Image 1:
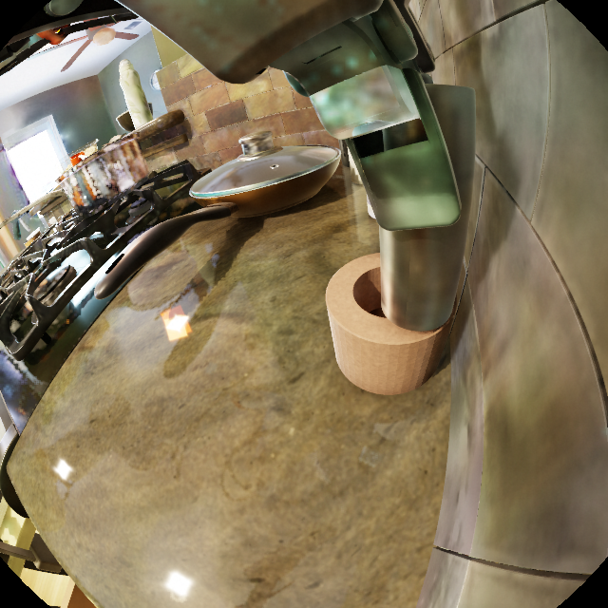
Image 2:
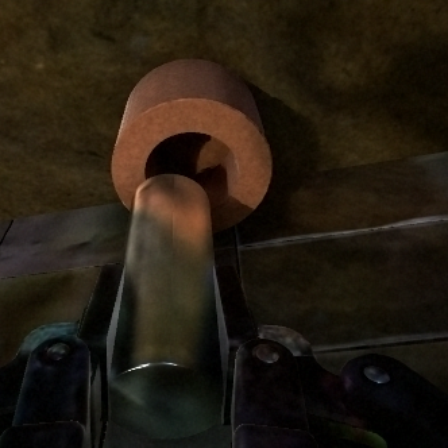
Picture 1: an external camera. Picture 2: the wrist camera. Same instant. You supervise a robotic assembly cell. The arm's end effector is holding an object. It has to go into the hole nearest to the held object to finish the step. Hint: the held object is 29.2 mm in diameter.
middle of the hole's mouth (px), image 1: [391, 289]
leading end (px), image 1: [416, 304]
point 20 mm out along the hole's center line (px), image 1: [392, 250]
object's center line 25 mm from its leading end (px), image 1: [422, 250]
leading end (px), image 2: [170, 206]
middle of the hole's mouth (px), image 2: [191, 174]
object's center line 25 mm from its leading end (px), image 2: [168, 250]
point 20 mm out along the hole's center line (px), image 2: [192, 207]
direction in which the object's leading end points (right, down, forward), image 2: [0.00, -0.53, 0.85]
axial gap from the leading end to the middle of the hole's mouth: 2.0 mm
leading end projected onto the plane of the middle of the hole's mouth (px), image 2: [170, 202]
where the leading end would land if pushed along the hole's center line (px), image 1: [416, 307]
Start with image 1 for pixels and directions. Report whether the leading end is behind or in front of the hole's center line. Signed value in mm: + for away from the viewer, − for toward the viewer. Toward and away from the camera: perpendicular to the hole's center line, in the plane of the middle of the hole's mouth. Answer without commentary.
-9.8
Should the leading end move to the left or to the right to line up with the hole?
left
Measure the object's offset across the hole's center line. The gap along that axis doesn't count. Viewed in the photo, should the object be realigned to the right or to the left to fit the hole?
Left
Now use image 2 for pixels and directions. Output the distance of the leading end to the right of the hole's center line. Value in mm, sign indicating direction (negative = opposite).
-7.6
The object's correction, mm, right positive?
7.6 mm
